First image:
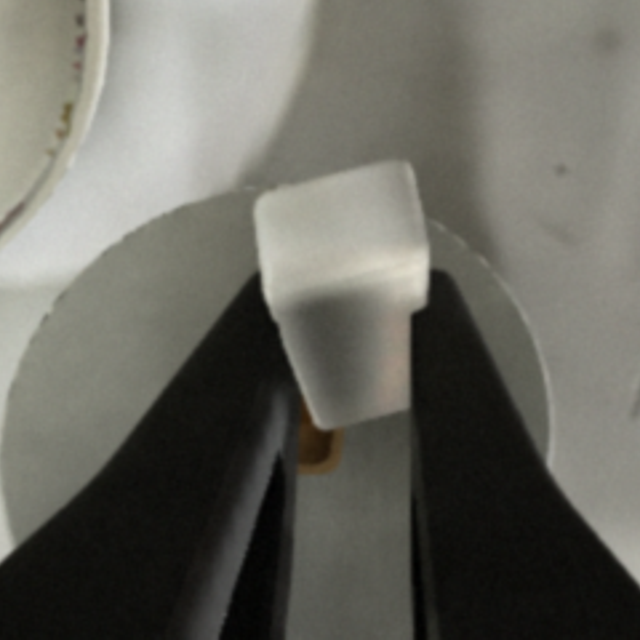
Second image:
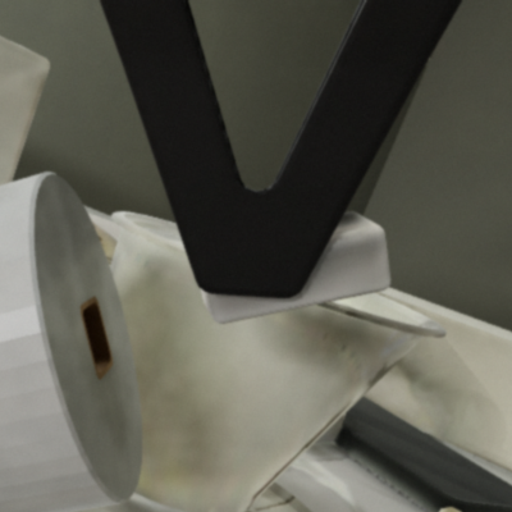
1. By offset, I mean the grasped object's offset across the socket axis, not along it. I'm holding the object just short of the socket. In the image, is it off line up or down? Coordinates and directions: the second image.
up

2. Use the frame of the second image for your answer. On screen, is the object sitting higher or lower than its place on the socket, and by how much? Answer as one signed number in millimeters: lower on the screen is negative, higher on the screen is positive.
+3.9 mm

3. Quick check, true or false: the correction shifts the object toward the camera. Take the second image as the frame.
False

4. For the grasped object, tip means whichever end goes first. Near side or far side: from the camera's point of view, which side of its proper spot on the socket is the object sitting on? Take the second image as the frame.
Near side
